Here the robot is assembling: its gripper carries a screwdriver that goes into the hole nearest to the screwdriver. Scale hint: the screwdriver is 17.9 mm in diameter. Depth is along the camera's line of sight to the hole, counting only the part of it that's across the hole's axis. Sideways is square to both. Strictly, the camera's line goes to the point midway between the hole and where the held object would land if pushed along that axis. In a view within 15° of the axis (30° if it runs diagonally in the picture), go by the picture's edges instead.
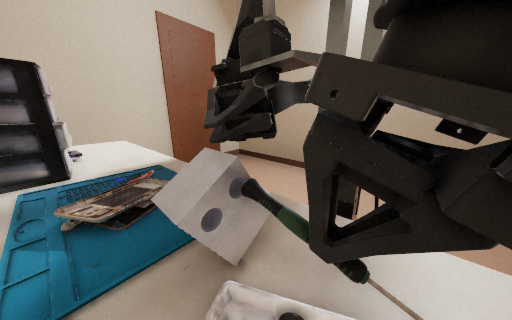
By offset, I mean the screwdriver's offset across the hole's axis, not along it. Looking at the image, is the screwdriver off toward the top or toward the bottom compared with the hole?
It's off toward the top of the image.
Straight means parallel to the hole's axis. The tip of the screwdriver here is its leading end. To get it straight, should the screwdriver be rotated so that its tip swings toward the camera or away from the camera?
Away from the camera
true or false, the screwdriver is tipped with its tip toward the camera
true
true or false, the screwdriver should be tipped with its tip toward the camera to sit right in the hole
false
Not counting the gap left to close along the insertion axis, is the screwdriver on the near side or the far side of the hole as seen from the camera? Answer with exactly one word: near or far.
far
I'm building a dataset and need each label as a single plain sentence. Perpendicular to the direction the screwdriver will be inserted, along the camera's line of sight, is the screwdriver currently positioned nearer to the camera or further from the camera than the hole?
It is positioned further from the camera.
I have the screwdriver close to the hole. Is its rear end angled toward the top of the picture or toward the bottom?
Bottom
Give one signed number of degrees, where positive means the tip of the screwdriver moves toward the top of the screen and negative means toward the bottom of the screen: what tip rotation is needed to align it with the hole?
-13
